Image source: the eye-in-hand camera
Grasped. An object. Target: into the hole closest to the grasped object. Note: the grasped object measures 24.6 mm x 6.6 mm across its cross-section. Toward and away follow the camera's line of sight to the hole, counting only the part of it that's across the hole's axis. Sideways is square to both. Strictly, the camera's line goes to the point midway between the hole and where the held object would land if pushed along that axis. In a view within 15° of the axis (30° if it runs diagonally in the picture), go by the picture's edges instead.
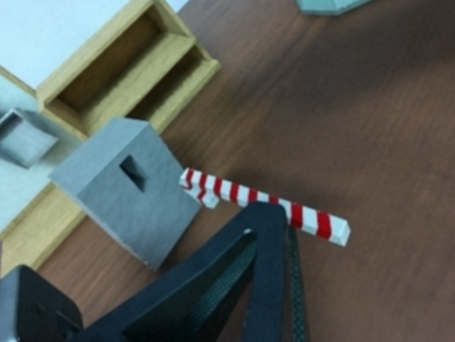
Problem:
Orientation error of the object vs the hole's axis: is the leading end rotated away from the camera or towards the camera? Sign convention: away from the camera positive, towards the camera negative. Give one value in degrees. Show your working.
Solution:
Leading end at [185, 182]
50 mm back along its center line: [250, 207]
If it were straight, that would be at [251, 206]
The difference has a component of 0.9 px towards the camera
At about 1.23 px/mm, that's 0.9 / 1.23 = 0.7 mm
Its rear end leans asin(0.7 / 50) = 1° that way, so its leading end points away from the camera
Answer: 1
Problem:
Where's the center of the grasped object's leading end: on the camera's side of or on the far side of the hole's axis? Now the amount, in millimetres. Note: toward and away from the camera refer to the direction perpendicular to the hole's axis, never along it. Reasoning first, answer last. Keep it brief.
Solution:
Leading end at [185, 182], hole at [136, 174]
Gap along the axis ≈ 33.0 mm
Pushed straight in, it lands at [154, 171]
Its miss has a component of 15.3 px away from the camera
Scale that way ≈ 1.26 px/mm
Offset = 15.3 / 1.26 = 12.1 mm
Answer: Far side, 12.1 mm
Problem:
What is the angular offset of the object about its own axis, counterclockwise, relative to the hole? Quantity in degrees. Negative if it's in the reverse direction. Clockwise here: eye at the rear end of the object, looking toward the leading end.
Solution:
0
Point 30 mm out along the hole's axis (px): [163, 185]
